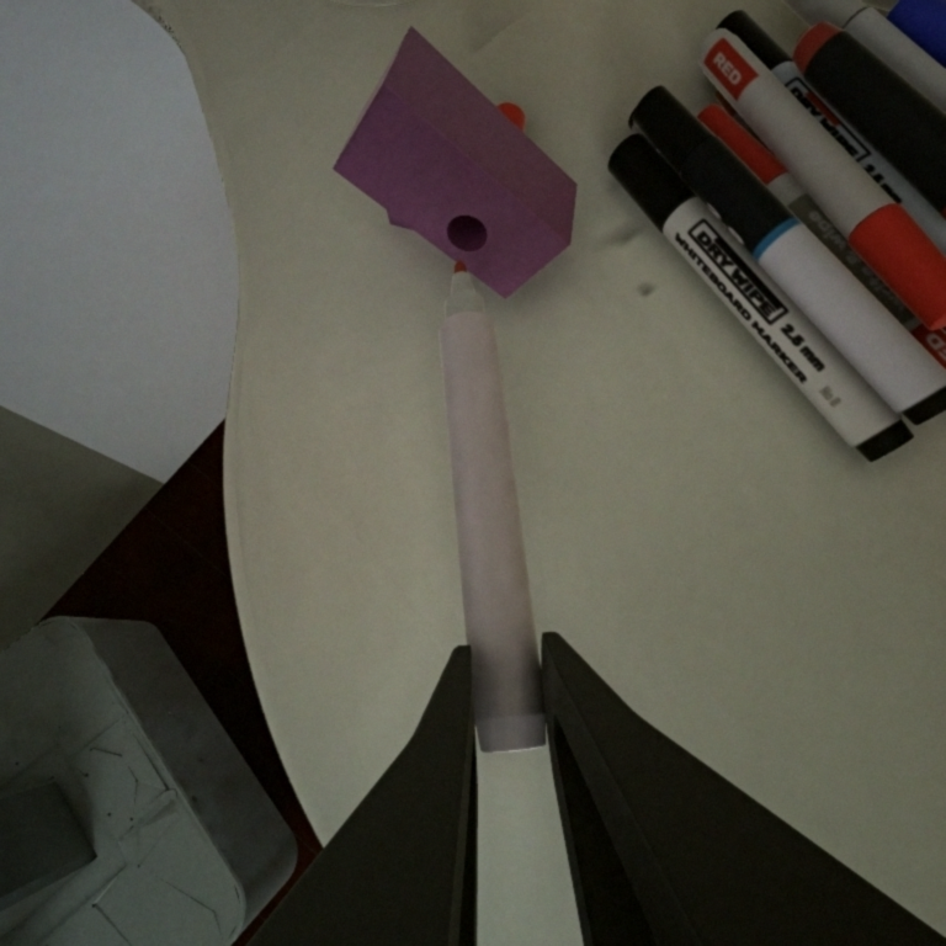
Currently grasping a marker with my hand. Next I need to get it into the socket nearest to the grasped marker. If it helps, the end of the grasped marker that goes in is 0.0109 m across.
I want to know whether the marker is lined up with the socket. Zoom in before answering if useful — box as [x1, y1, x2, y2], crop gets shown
[360, 190, 560, 390]
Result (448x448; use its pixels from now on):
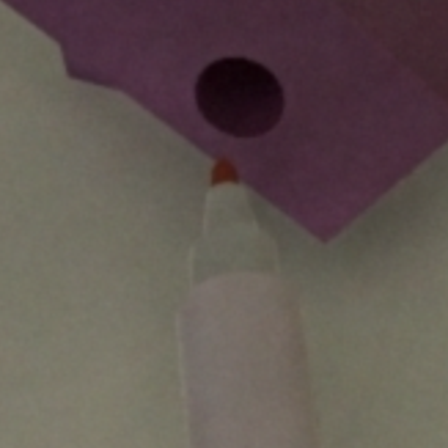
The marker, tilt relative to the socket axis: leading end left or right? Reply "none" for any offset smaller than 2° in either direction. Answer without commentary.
left
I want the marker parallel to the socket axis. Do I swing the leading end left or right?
right
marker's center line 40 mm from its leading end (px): (252, 431)
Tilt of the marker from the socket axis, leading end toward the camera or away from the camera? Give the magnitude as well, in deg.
toward, 4°
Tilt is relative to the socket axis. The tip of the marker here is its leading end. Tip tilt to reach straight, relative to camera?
4° away from the camera.
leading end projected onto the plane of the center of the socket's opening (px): (239, 93)
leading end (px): (222, 159)
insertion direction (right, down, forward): [0.16, -0.85, 0.50]
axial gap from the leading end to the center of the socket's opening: 13 mm
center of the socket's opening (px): (239, 98)
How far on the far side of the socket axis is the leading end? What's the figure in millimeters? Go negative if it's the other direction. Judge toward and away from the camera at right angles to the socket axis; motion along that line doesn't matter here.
-1
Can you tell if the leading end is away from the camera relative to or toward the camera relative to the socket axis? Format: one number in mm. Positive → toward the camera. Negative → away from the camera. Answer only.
1
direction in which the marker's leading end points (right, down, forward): [-0.09, -0.91, 0.39]
